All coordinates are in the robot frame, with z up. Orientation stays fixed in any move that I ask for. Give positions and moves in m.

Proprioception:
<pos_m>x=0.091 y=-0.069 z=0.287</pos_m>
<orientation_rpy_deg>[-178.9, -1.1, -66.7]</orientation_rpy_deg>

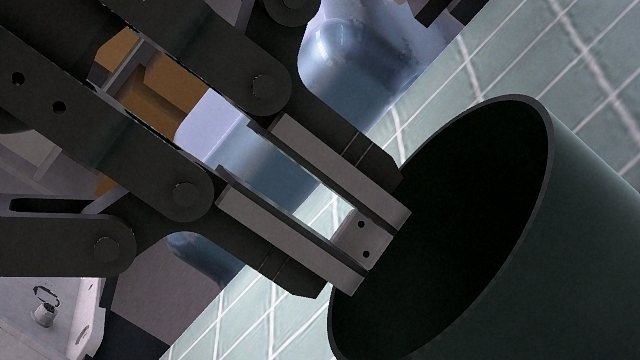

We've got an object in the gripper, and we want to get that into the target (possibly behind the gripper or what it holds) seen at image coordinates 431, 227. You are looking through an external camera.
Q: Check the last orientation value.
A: [-178.9, -1.1, -66.7]
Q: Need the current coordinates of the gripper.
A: x=0.091 y=-0.069 z=0.287
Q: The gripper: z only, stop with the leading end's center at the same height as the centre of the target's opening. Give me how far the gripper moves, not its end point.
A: x=0.000 y=0.000 z=-0.005
